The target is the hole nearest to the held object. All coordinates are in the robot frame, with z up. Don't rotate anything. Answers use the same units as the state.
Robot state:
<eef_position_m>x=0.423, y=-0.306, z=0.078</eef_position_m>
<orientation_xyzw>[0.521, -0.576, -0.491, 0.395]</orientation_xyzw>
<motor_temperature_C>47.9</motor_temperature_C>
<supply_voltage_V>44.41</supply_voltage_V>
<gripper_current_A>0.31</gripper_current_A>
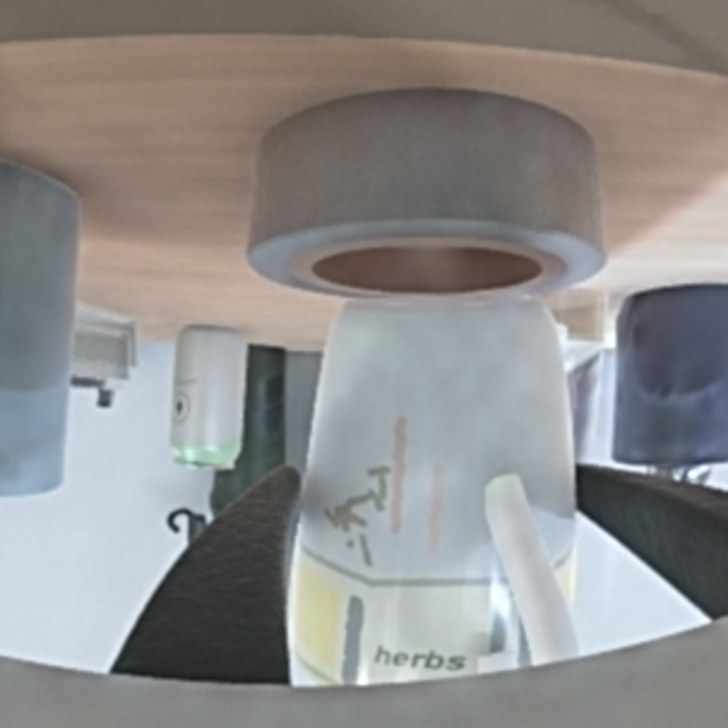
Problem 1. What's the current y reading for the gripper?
-0.306
